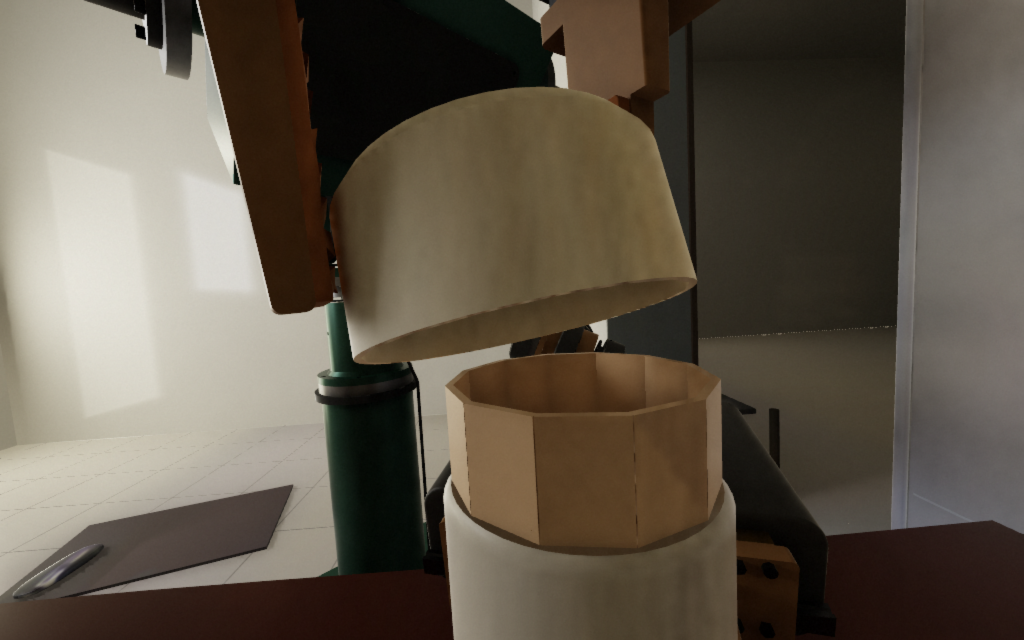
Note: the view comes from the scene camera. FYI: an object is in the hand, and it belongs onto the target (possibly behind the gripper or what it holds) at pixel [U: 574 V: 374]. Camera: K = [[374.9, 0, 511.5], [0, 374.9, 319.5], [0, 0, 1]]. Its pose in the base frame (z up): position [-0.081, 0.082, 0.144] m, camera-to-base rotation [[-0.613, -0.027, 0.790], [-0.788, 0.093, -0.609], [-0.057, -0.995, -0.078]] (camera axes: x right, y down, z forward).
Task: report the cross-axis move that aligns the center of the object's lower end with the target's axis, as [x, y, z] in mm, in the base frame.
[1.7, -12.9, 0.0]
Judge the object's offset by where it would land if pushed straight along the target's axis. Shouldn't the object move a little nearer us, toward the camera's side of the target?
No
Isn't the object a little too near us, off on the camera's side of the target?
Yes
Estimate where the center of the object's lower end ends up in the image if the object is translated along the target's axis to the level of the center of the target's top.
[528, 390]
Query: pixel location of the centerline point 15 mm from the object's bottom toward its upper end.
[504, 241]
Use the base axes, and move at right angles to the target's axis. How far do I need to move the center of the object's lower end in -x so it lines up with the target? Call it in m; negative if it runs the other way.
-0.0017
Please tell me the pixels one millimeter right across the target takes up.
5.4
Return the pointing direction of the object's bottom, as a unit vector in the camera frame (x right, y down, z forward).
[0.22, 0.97, -0.13]
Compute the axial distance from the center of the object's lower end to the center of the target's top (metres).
0.0099
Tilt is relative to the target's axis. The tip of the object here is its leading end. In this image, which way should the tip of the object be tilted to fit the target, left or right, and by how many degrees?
Left, 10 degrees
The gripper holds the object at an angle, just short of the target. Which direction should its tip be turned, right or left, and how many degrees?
Left, 10 degrees
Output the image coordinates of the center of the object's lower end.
[525, 329]
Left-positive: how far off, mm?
8.2 mm
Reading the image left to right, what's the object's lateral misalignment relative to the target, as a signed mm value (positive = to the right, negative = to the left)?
-8.2 mm
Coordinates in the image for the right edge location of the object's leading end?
[686, 292]
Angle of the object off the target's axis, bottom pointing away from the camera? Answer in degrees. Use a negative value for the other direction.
-11
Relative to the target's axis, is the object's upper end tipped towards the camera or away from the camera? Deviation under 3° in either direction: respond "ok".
Away
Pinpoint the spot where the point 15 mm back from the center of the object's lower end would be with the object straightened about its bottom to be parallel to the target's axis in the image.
[519, 234]
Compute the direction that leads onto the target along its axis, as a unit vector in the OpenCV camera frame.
[0.06, 1.00, 0.08]
